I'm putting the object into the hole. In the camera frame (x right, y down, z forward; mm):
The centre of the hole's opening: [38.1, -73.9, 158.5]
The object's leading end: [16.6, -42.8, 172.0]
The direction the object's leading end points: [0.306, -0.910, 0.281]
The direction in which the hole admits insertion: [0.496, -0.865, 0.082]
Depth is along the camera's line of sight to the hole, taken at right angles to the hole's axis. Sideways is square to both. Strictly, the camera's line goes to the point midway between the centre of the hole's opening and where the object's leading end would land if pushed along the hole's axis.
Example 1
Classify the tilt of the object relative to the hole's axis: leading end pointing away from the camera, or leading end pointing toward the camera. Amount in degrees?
away, 12°

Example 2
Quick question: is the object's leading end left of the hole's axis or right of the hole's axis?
left

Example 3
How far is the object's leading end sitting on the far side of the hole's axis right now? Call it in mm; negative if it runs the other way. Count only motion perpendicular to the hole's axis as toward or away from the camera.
17

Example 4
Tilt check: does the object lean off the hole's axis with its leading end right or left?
left
